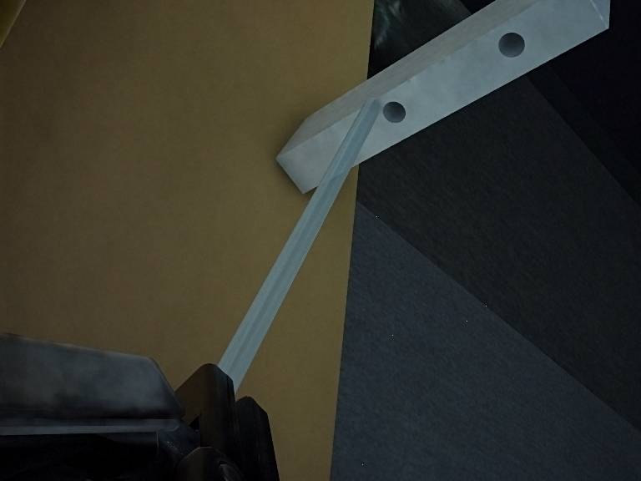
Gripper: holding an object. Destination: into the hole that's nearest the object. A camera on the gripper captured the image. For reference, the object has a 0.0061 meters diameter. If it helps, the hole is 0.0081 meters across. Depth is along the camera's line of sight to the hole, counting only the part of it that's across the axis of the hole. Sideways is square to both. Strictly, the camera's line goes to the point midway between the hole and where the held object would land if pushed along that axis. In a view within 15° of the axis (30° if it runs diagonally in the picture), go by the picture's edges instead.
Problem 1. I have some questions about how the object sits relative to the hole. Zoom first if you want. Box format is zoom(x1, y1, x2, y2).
zoom(300, 50, 410, 160)
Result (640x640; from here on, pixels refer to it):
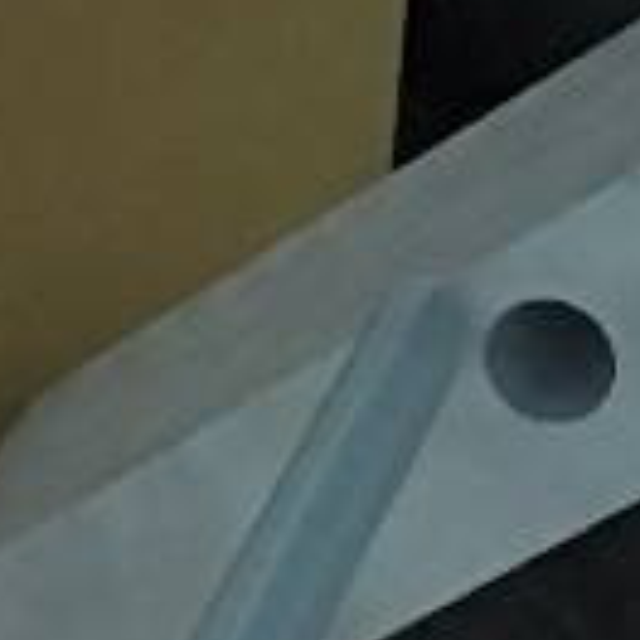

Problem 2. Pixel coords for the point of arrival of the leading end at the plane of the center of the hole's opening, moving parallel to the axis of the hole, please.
[427, 322]

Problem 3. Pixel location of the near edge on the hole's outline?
[581, 308]

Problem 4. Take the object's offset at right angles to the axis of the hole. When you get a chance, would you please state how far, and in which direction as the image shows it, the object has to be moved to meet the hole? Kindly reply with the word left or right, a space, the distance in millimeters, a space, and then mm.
right 8 mm

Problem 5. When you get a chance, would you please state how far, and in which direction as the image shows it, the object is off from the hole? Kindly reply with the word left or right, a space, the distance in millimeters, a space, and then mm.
left 8 mm

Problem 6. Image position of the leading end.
[426, 323]

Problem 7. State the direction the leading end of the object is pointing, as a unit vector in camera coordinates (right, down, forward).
[0.29, -0.57, 0.77]

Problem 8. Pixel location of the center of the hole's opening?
[549, 361]

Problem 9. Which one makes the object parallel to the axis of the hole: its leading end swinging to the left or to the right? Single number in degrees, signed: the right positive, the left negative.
2

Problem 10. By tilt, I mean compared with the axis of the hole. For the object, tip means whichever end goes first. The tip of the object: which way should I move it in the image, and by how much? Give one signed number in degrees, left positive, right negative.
-2°

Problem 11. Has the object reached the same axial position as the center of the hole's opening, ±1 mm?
Yes

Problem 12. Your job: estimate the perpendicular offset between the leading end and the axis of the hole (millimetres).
8
